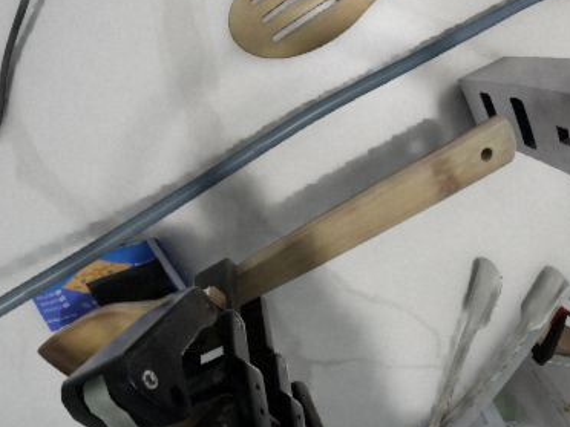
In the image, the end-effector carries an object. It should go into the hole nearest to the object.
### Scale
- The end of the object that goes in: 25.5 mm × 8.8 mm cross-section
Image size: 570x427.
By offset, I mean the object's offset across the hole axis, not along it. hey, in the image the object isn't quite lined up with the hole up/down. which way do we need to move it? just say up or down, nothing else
up

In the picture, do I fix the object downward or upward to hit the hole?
Fix it upward in the picture.

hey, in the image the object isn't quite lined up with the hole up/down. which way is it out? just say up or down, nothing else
down

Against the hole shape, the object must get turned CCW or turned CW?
CCW

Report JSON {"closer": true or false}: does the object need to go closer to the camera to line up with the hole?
{"closer": false}
